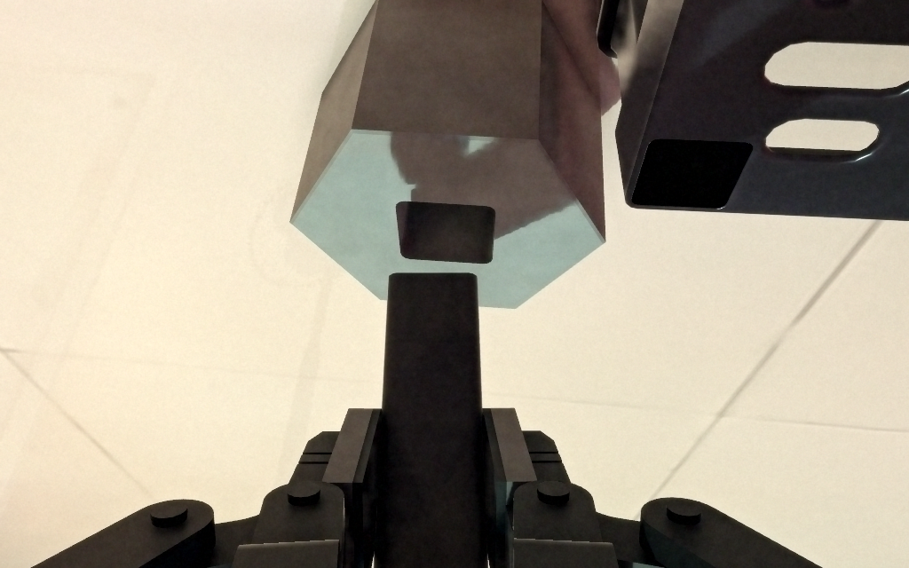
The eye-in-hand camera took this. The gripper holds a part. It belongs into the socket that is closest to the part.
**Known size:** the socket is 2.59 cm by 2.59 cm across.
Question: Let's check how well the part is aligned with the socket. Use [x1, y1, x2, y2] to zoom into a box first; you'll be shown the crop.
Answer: [180, 38, 710, 568]
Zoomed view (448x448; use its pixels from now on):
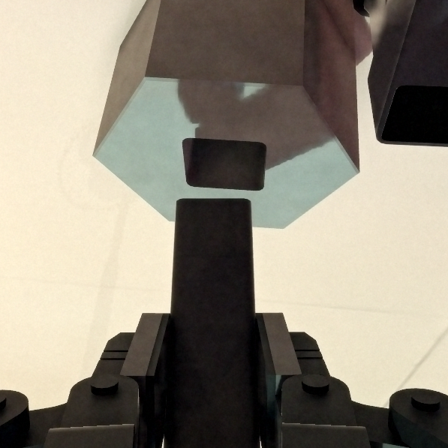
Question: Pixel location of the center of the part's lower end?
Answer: [213, 219]
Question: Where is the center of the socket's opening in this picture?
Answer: [224, 165]
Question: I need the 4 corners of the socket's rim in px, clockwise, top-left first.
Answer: [181, 137], [267, 142], [263, 191], [186, 186]
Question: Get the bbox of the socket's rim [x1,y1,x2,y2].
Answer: [181, 137, 267, 191]
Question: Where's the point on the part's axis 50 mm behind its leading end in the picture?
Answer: [212, 386]
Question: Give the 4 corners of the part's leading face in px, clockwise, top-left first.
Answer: [175, 197], [251, 197], [248, 239], [179, 239]
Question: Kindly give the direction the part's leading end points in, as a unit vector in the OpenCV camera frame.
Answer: [-0.01, -0.81, 0.59]
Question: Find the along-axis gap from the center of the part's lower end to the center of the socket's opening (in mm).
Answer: 23 mm
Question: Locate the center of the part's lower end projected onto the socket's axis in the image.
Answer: [218, 227]
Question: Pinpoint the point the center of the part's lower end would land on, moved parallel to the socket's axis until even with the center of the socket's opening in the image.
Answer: [220, 156]
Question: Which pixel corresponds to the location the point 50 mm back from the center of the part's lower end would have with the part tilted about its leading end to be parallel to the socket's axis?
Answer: [194, 389]
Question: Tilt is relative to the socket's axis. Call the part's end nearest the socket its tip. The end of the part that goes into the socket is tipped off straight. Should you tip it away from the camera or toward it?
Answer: toward
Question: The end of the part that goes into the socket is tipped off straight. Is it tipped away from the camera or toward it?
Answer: away
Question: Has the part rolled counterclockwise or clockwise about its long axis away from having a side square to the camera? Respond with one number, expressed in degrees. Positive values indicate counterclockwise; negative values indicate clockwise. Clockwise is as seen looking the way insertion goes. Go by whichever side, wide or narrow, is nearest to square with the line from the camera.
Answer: 1
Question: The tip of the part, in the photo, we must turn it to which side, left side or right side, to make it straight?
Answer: right
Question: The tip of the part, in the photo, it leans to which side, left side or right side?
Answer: left
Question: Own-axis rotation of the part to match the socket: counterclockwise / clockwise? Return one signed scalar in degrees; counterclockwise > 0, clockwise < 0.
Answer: 1
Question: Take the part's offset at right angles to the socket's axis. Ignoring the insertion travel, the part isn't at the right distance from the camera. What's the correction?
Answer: Move it farther from the camera.
